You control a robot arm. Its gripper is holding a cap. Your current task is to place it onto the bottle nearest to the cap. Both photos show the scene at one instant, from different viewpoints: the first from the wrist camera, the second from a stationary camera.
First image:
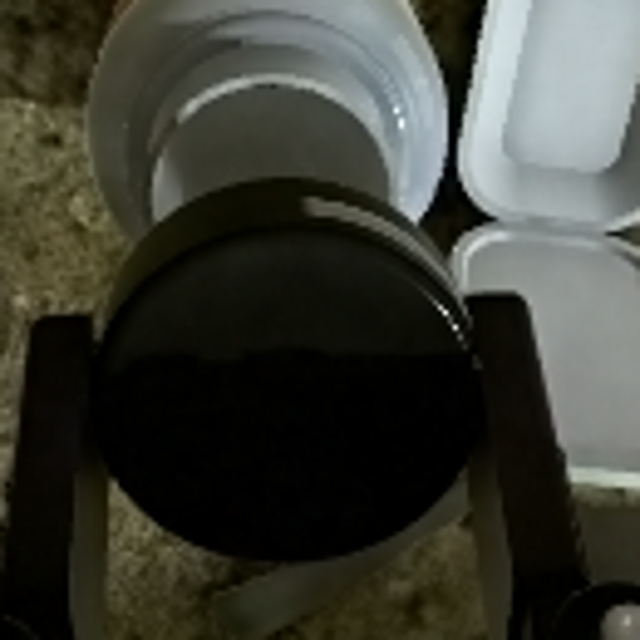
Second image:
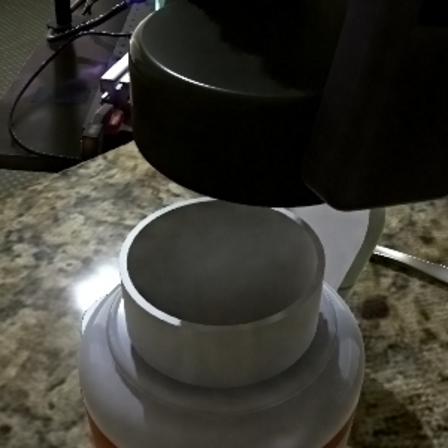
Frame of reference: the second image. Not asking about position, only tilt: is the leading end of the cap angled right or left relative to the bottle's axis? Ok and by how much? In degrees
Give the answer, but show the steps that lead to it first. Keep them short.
Leading end at (273, 124)
10 mm back along its center line: (276, 61)
If it were straight, that would be at (274, 61)
The difference has a component of 1.9 px right
At about 7.34 px/mm, that's 1.9 / 7.34 = 0.3 mm
Its rear end leans asin(0.3 / 10) = 2° that way, so its leading end points left
Final answer: left, 2 degrees
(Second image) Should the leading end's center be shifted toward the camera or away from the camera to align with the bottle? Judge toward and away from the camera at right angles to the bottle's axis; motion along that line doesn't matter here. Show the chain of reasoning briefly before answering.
The second image: leading end at (273, 124), bottle at (221, 256)
The first image: leading end at (284, 343), bottle at (271, 199)
Let g be the gap along the axis, d the offset away from the second image's camera, and s the offset to the right in the second image
s ≈ 7.2 mm
In the second image it looks 18.7 mm out along the axis: 0.73 g + 0.68 d - 0.03 s = 18.7
In the first image it looks 0.4 mm across the axis (right is positive): 0.88 d - 0.48 s = 0.4
Solving: g = 21.8 mm, d = 4.4 mm
Final answer: toward
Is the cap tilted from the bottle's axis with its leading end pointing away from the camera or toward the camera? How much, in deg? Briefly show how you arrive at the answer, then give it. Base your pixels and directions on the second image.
If it were straight, the cap would be seen about 59° from end-on
It's seen about 59° from end-on
Its rear end leans 59 - 59 = 0°
Final answer: 0 degrees
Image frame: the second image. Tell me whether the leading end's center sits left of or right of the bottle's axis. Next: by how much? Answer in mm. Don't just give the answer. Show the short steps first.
Leading end at (273, 124), bottle at (221, 256)
Gap along the axis ≈ 21.8 mm
Pushed straight on, it lands at (268, 238)
Its miss has a component of 46.2 px right
Scale that way ≈ 6.43 px/mm
Offset = 46.2 / 6.43 = 7.2 mm
Final answer: right, 7.2 mm
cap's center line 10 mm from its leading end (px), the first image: (287, 391)
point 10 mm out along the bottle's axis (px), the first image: (273, 231)
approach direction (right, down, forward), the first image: [-0.04, -0.43, 0.90]
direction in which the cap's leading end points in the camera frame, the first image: [-0.04, -0.46, 0.89]
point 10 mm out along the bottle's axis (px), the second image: (221, 207)
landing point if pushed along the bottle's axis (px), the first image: (278, 262)
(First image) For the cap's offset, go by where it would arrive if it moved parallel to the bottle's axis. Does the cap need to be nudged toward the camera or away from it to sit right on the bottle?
Toward it
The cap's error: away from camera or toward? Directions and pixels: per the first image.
Away from the camera.
